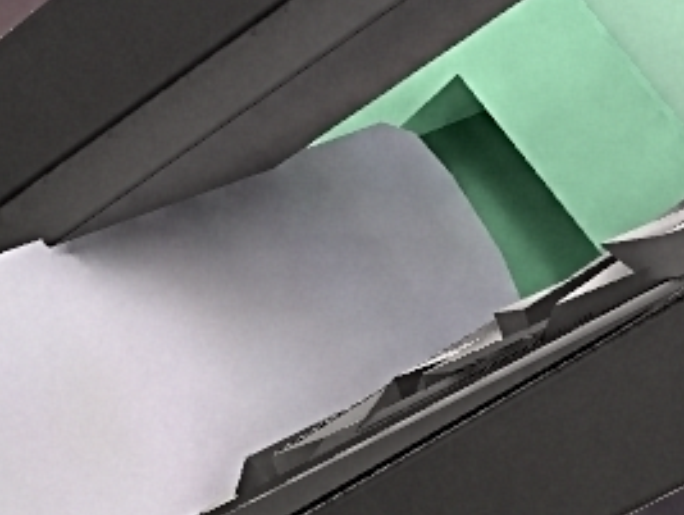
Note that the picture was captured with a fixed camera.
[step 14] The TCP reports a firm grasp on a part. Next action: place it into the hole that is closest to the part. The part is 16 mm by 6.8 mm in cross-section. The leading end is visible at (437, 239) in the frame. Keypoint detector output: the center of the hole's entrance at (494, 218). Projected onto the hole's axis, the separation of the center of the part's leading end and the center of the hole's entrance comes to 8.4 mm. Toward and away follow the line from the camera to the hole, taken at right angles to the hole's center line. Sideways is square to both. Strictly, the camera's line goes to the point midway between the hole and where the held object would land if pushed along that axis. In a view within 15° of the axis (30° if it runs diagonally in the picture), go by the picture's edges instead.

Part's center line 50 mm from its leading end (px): (63, 412)
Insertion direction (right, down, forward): [0.44, -0.19, 0.88]
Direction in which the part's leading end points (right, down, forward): [0.40, -0.17, 0.90]
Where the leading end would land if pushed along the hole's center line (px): (487, 215)
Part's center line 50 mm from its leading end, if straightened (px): (29, 432)
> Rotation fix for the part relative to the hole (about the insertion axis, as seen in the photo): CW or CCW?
CCW
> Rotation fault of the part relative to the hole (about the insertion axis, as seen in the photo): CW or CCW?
CW
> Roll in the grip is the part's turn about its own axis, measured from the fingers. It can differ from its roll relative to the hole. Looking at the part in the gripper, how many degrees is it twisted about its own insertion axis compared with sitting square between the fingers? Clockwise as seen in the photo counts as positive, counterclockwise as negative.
-2°
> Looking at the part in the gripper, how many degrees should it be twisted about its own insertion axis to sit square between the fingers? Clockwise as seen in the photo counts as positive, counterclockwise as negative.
2°
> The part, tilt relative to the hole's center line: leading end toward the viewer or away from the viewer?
Away
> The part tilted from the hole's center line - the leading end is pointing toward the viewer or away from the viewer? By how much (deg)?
Away, 3 degrees
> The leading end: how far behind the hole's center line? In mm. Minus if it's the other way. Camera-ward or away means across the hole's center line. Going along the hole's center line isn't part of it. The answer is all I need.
0.4
